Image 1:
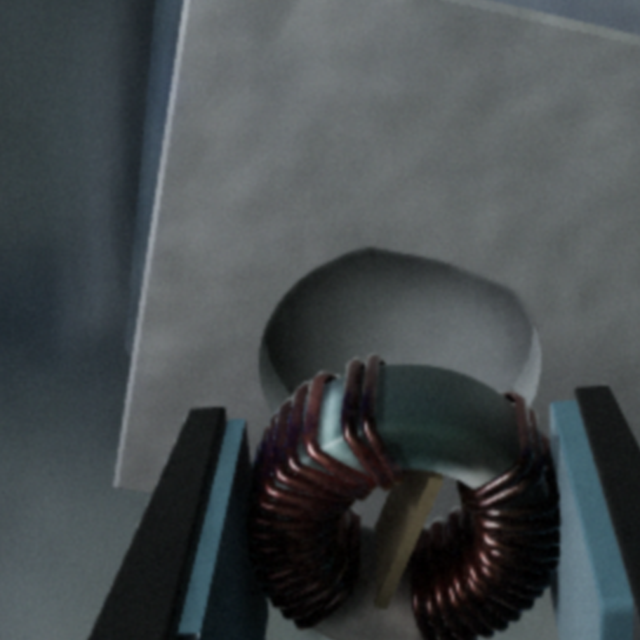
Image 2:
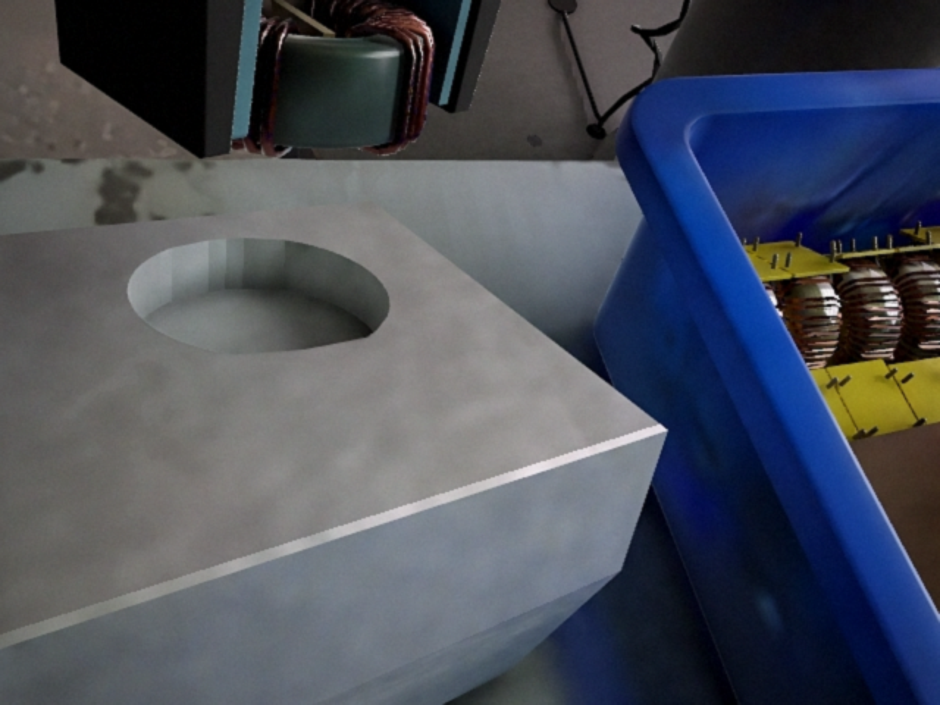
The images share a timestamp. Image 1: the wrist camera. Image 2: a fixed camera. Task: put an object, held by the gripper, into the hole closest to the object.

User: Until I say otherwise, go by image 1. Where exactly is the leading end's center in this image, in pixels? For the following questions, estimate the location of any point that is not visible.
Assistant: x=404, y=462
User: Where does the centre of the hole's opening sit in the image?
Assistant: x=400, y=369
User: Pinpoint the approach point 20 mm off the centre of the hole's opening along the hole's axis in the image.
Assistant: x=402, y=452
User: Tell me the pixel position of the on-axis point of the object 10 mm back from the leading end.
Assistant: x=405, y=515
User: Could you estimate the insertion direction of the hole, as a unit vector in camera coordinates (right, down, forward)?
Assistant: [-0.05, -0.51, 0.86]
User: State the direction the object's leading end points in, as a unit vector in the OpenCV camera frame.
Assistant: [-0.05, -0.52, 0.85]
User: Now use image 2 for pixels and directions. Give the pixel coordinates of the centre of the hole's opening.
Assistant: x=263, y=290
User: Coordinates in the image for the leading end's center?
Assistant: x=294, y=126
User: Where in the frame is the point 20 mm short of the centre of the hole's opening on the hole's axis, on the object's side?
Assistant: x=269, y=174
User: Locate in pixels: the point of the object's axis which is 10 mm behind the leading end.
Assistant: x=298, y=55
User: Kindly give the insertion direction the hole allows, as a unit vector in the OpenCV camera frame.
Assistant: [-0.16, 0.85, 0.50]
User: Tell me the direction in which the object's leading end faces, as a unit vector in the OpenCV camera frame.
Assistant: [-0.15, 0.86, 0.50]
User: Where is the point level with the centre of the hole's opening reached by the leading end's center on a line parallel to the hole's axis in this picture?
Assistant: x=283, y=304
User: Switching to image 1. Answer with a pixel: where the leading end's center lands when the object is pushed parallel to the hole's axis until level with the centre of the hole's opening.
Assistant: x=401, y=337
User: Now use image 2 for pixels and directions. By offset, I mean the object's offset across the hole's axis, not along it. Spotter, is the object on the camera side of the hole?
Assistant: Yes
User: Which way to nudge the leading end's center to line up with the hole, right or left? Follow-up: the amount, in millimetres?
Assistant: 3.3 mm left
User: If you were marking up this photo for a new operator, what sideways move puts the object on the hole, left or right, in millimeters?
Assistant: Left, 3.3 mm
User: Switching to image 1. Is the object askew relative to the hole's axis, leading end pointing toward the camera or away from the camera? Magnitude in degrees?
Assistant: 1° toward
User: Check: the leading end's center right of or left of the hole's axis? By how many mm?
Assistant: 0.2 mm right
